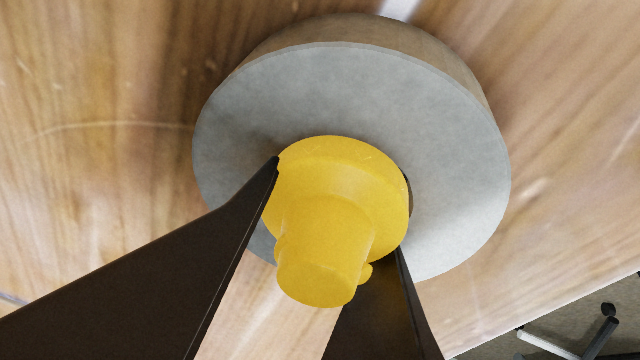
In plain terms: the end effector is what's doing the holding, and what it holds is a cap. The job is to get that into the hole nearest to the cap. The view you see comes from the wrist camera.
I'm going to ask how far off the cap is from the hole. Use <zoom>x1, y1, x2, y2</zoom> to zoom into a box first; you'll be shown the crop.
<zoom>190, 70, 450, 330</zoom>
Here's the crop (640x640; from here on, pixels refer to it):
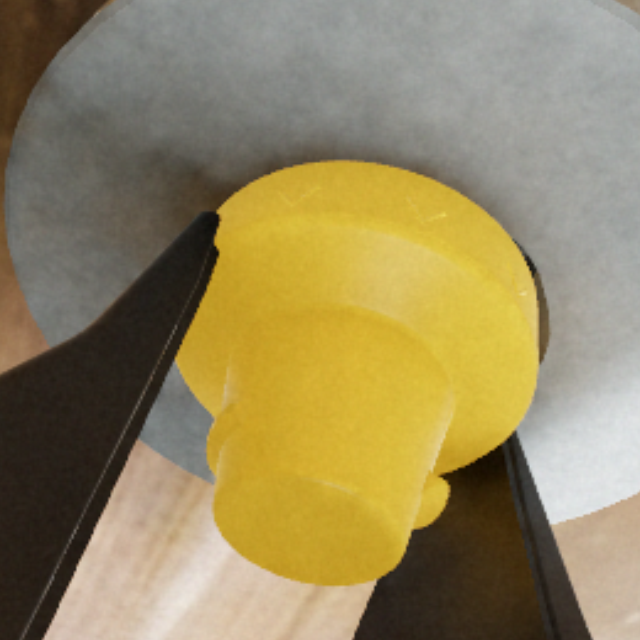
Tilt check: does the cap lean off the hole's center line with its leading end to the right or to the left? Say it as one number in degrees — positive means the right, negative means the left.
+1
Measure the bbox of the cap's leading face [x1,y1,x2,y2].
[194, 161, 536, 421]
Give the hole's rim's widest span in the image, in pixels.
359 px
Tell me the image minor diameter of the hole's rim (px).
259 px
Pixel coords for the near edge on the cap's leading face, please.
x=389, y=164
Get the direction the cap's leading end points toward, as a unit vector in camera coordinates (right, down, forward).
[0.19, -0.63, 0.75]
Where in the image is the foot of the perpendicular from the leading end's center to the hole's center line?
x=364, y=332
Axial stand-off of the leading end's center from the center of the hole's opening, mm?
1.7 mm
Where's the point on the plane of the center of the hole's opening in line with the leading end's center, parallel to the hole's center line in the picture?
x=361, y=297
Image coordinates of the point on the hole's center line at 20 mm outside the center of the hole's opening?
x=339, y=453
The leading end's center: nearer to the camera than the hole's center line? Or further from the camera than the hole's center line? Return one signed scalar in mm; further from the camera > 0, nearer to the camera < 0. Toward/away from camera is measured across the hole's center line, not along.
-3.8
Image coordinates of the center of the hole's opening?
x=366, y=322
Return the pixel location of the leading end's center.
x=359, y=307
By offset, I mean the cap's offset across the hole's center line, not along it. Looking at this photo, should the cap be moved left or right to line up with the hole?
It should be moved right.
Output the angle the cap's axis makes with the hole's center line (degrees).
1 degree
